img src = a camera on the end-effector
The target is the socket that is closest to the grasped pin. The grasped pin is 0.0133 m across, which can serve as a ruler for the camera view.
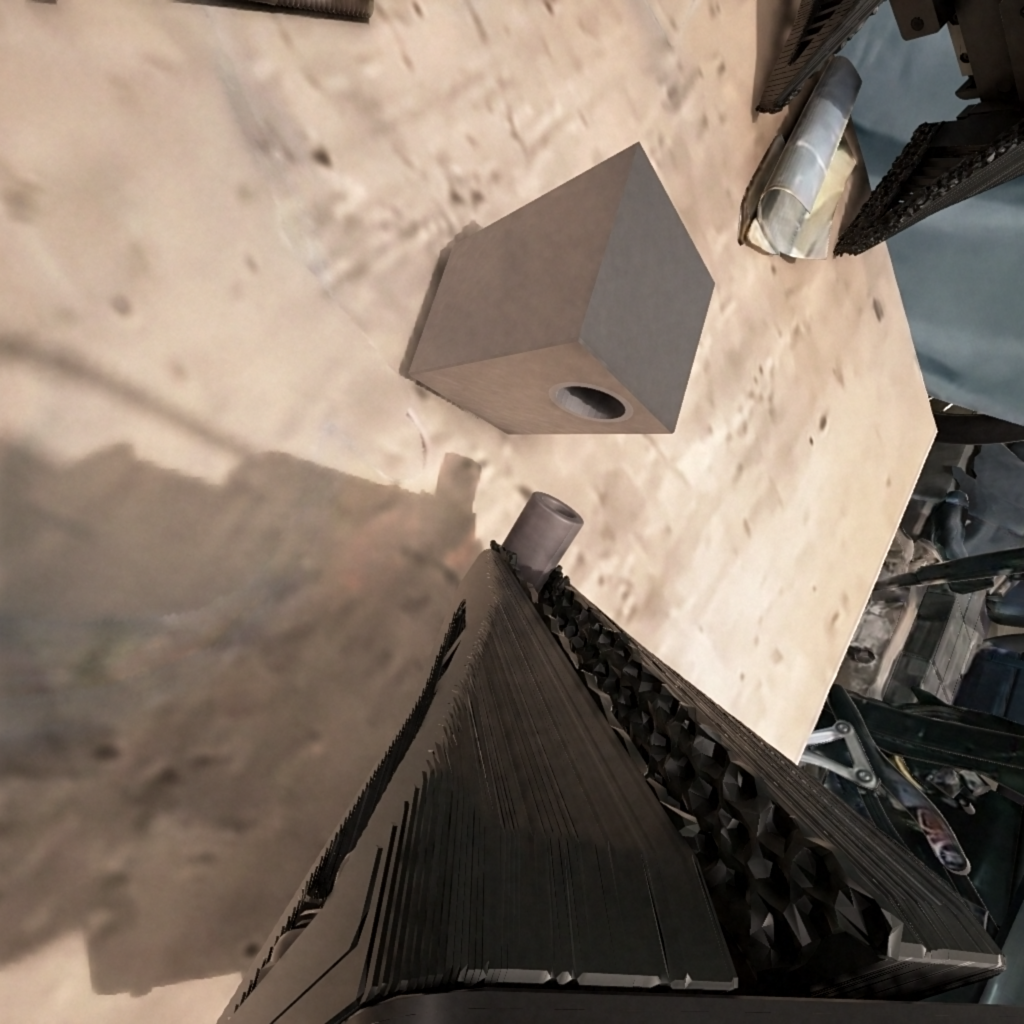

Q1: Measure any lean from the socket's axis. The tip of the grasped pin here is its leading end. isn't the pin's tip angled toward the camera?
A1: yes
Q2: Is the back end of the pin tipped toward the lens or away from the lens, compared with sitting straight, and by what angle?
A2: Away from the lens, 23°
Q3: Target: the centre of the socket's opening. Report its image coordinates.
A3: (590, 403)
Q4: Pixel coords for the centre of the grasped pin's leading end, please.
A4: (559, 506)
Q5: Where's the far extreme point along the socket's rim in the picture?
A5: (586, 416)
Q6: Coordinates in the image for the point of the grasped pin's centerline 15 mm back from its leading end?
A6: (525, 559)
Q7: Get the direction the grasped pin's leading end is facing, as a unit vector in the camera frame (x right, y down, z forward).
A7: [0.48, -0.82, -0.30]
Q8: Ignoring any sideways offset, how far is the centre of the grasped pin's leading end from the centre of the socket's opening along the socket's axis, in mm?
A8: 24.7 mm
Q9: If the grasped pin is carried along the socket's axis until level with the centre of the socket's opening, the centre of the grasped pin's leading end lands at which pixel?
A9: (589, 404)
